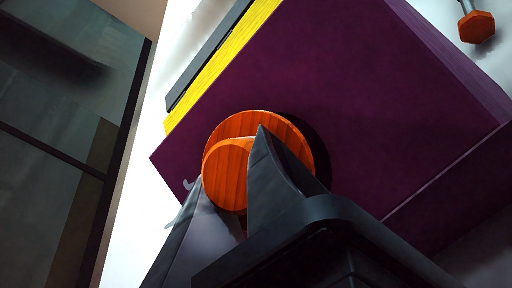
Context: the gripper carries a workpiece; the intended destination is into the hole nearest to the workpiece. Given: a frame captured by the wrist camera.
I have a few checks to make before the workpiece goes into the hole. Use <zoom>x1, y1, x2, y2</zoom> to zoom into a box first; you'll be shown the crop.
<zoom>150, 30, 400, 280</zoom>
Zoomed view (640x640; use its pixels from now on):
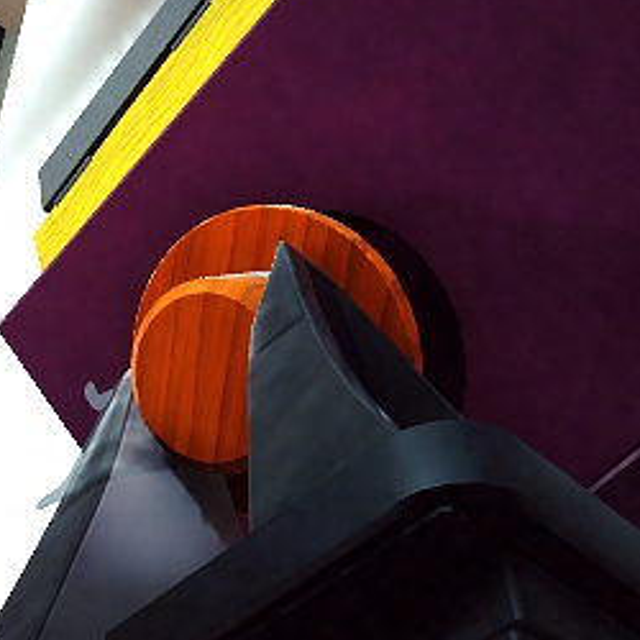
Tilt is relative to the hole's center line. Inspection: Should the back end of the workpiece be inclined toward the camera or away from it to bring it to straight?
The back end should be inclined 3.8° away from the camera.
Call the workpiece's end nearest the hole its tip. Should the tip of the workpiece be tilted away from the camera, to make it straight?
No
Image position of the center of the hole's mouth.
(324, 361)
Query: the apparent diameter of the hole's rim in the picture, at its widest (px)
304
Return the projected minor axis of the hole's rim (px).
262
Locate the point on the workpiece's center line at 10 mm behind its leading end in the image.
(235, 371)
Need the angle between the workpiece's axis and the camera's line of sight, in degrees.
28.0
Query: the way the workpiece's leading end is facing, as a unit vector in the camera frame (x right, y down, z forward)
[0.46, -0.06, 0.89]
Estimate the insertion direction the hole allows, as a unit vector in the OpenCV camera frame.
[0.51, -0.09, 0.85]
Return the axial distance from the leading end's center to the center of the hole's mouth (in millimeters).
10.1
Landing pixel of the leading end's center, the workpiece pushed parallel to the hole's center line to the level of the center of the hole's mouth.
(319, 350)
